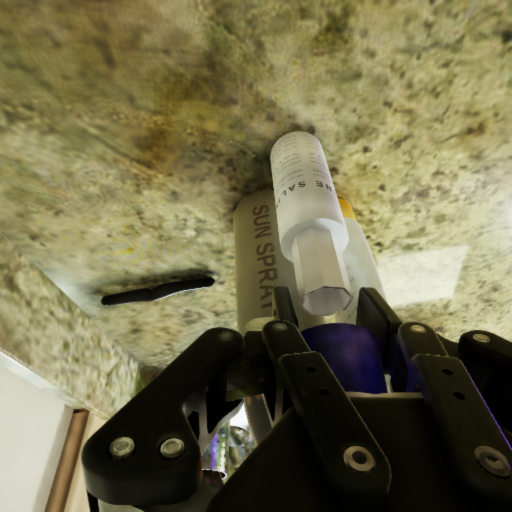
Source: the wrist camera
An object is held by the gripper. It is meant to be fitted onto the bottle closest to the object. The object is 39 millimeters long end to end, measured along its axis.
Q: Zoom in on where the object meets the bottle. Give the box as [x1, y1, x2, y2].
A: [250, 220, 410, 380]
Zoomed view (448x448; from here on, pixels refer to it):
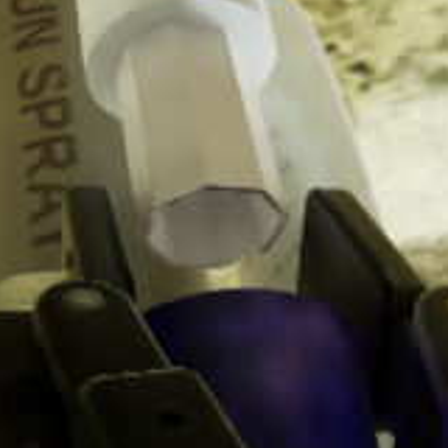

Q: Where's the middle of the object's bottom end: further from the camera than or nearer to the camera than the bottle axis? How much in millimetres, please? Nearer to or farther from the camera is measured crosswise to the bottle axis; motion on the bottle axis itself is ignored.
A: further, 0.5 mm

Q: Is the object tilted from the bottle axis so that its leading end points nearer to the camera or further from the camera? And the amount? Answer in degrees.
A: 0.0 degrees

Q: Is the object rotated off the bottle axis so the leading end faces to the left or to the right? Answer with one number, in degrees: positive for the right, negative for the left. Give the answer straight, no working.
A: 3.3

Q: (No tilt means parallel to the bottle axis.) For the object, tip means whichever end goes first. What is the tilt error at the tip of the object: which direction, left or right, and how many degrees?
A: Right, 3.3°
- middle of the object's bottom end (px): [230, 348]
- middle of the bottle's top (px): [213, 229]
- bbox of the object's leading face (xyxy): [109, 286, 354, 401]
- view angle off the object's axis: 62.8 degrees
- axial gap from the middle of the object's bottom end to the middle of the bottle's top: 20.6 mm
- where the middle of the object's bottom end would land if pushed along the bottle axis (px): [207, 232]
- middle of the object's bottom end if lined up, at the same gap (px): [238, 346]
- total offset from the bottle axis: 1.2 mm
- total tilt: 3.3 degrees
